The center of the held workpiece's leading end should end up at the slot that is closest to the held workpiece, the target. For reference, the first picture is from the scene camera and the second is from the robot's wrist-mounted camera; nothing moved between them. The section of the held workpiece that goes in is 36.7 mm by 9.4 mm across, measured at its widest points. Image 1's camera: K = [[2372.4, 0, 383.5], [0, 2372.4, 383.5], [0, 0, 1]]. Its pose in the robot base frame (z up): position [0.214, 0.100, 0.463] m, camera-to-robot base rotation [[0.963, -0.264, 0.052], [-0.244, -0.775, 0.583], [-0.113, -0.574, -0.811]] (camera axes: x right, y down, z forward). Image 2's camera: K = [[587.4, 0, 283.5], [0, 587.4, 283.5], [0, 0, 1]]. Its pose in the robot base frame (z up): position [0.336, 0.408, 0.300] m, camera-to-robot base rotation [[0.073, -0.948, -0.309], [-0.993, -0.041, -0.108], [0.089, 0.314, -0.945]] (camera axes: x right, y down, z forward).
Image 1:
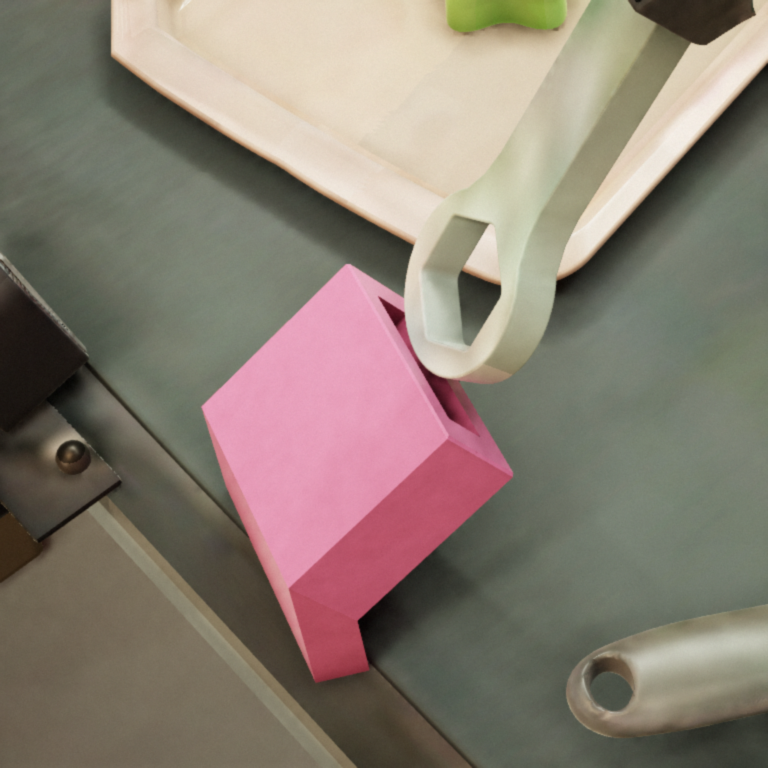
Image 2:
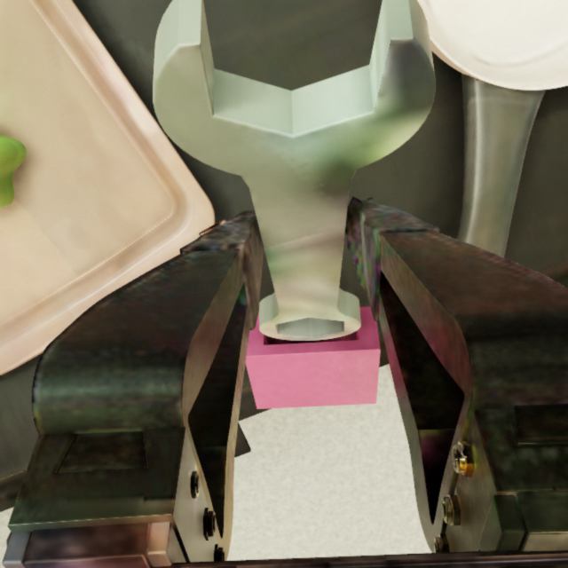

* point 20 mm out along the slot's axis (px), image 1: [500, 295]
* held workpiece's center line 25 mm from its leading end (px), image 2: [309, 310]
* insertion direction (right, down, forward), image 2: [0.08, 0.63, 0.77]

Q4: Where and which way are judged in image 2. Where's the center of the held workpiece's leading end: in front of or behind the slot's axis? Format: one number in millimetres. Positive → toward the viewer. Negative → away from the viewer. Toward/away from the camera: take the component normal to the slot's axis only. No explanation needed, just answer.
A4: +0.1

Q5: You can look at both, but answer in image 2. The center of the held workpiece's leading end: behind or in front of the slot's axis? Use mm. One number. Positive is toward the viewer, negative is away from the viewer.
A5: +0.1
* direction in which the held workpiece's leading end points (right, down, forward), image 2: [0.06, 0.33, 0.94]

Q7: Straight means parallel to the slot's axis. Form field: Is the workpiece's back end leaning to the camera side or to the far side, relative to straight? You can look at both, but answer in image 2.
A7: The back end leans 20° to the camera side.

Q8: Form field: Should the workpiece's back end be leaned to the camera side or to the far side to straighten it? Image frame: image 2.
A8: The back end should be leaned 20° to the far side.
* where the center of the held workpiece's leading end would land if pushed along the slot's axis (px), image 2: [310, 332]
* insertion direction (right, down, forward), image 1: [-0.69, 0.67, 0.27]
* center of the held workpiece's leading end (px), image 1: [434, 357]
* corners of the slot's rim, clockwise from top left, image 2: [263, 324], [357, 318], [359, 340], [263, 345]
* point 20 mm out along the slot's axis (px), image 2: [308, 301]
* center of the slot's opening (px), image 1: [427, 364]
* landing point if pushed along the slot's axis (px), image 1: [427, 364]
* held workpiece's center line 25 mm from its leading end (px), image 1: [495, 259]
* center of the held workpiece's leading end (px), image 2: [310, 329]
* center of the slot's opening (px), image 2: [310, 331]
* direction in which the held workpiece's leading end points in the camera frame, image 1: [-0.45, 0.74, 0.50]

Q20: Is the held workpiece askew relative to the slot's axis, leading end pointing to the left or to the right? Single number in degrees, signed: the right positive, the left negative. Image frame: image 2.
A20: 0

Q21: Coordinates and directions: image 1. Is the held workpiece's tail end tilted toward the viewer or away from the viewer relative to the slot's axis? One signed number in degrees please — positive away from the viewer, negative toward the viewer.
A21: -15

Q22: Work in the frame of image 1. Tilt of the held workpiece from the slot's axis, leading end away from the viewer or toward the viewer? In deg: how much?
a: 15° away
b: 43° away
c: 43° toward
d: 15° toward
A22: a

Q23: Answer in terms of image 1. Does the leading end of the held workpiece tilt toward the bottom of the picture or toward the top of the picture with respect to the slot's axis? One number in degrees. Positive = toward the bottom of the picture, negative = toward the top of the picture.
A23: +13
